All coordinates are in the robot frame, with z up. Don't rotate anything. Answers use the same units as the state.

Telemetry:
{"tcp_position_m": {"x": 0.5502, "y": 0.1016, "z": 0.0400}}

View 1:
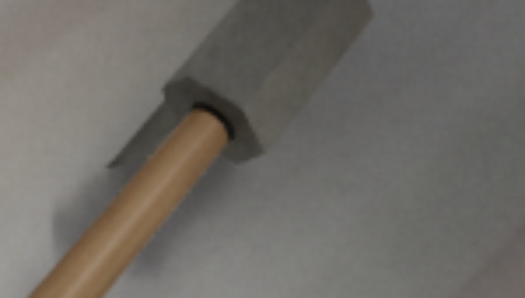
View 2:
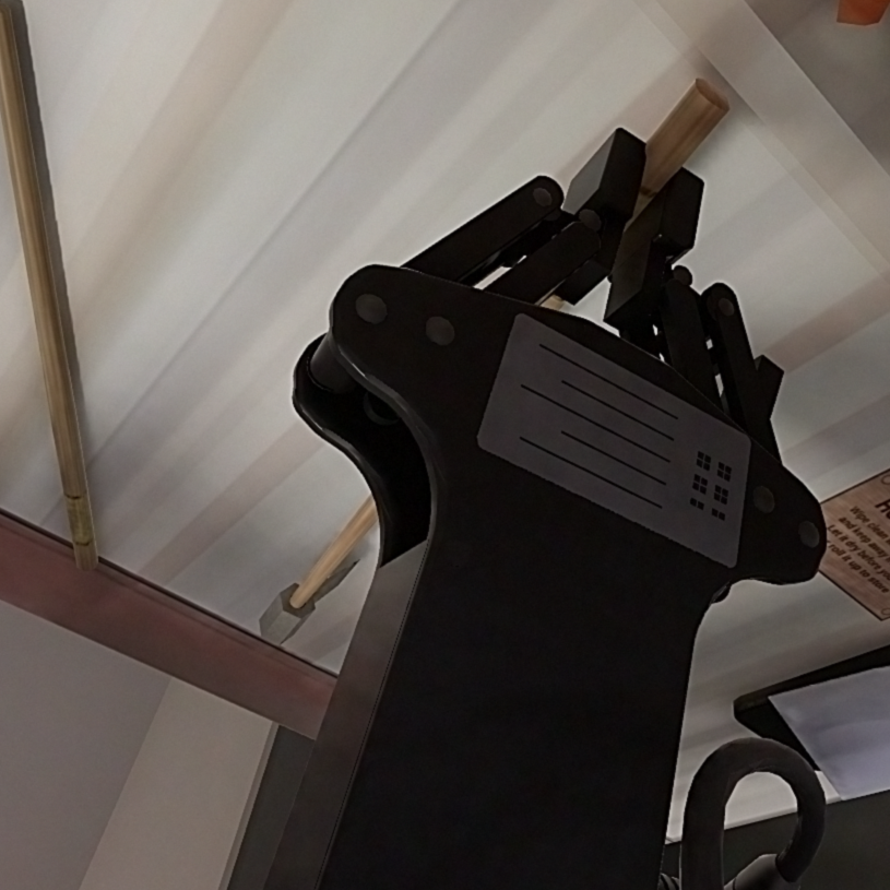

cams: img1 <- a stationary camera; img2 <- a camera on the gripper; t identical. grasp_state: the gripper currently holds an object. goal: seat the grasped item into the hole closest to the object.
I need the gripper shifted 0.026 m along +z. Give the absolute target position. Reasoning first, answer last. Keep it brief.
Now at {"x": 0.5502, "y": 0.1016, "z": 0.0400}
Move by {"x": 0.0000, "y": 0.0000, "z": 0.0260}
x: 0.5502 + 0.0000 = 0.5502
y: 0.1016 + 0.0000 = 0.1016
z: 0.0400 + 0.0260 = 0.0660
Final answer: {"x": 0.5502, "y": 0.1016, "z": 0.0660}
